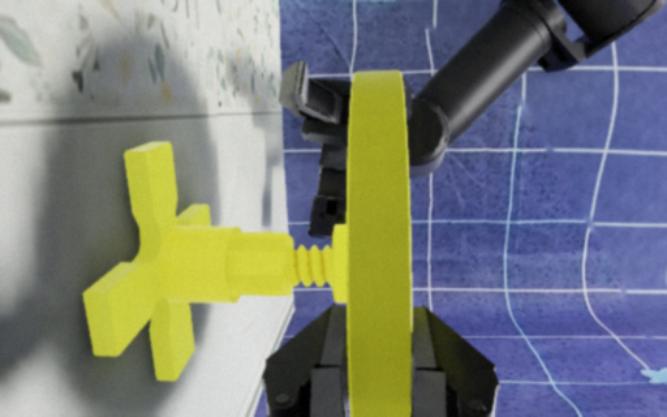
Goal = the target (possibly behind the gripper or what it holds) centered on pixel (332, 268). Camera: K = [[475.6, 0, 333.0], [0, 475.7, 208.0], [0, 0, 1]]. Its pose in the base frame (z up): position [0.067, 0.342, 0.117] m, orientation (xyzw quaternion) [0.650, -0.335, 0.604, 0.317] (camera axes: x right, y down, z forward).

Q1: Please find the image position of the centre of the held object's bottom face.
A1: (335, 263)
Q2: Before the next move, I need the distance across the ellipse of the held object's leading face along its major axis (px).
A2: 79
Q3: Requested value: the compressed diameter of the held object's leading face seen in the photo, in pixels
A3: 8
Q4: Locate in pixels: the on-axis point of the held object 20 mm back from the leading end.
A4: (373, 263)
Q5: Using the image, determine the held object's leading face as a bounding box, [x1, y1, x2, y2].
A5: [331, 224, 338, 302]
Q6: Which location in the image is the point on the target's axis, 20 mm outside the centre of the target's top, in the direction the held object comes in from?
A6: (370, 268)
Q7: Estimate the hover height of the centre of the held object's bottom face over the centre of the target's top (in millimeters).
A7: 1.7
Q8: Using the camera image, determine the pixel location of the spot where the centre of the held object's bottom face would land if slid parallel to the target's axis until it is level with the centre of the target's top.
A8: (332, 263)
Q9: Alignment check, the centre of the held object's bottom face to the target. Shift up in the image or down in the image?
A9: down
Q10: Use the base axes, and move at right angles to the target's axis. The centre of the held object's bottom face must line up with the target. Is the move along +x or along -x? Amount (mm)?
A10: 1.6 mm -x
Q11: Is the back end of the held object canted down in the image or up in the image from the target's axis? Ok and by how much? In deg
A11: 1° up
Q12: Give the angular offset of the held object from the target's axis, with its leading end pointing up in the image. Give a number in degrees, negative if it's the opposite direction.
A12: -1
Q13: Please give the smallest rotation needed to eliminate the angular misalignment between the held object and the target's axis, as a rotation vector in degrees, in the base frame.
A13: [2, 0, 0]
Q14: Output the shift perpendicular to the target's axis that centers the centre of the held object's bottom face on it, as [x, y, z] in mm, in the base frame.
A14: [-1.6, -3.0, 0.0]
